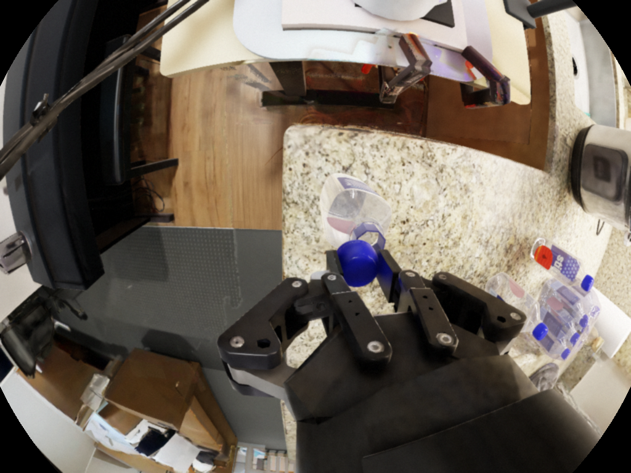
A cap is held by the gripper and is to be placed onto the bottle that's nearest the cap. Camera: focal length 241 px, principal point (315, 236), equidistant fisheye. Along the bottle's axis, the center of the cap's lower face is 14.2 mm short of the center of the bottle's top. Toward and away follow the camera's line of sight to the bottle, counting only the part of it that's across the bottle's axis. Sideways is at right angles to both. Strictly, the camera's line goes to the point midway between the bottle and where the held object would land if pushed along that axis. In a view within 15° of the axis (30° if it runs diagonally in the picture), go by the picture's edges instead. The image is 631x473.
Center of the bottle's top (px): (370, 244)
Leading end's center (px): (354, 256)
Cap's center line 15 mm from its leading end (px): (357, 268)
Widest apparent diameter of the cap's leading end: 41 px
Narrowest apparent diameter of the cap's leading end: 34 px
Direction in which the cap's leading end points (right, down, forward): [-0.02, -0.46, 0.89]
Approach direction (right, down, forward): [-0.02, -0.38, 0.92]
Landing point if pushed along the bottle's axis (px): (351, 248)
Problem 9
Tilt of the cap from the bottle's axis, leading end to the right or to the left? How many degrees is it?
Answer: Right, 2 degrees
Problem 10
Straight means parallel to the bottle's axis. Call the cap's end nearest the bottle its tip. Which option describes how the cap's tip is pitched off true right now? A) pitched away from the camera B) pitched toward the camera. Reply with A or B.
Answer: B
